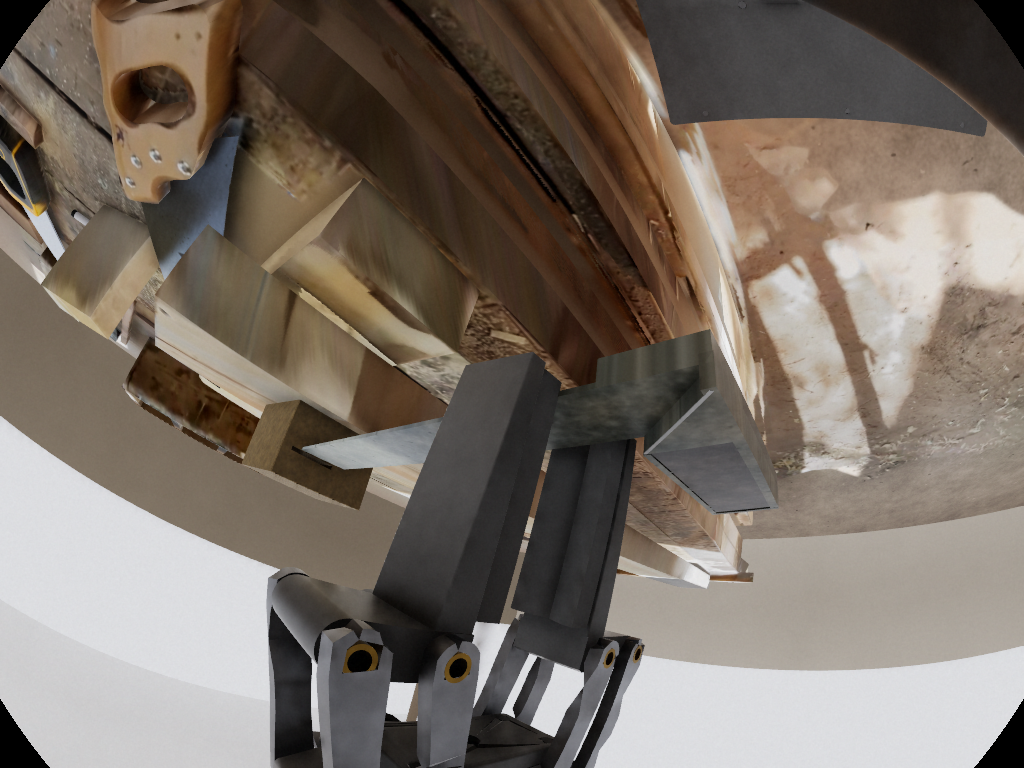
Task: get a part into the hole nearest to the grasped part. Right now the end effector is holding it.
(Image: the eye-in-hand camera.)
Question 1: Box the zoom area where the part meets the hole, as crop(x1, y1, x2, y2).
crop(220, 330, 450, 560)
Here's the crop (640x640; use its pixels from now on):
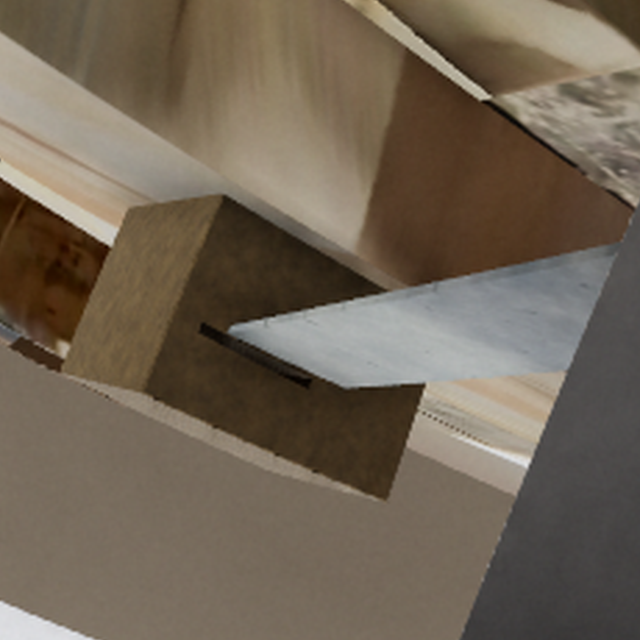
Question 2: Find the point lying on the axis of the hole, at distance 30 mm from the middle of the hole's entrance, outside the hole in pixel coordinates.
(328, 364)
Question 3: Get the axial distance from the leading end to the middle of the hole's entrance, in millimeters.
11 mm
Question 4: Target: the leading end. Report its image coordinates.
(288, 358)
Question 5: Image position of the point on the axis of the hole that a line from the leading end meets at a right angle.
(280, 359)
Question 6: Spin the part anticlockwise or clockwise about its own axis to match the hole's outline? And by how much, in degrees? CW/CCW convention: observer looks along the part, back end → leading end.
0 degrees
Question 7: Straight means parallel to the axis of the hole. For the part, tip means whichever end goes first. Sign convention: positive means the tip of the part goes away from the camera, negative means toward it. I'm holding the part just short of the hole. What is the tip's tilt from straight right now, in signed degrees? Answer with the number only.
6
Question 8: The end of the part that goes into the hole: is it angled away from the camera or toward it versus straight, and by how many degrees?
Away from the camera, 6°
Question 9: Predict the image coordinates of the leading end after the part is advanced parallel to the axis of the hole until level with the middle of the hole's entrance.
(264, 355)
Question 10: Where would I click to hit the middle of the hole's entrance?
(256, 356)
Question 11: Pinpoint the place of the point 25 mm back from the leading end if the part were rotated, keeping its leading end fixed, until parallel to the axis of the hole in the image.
(353, 365)
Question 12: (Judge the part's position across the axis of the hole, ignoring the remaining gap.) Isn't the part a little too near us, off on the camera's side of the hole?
No
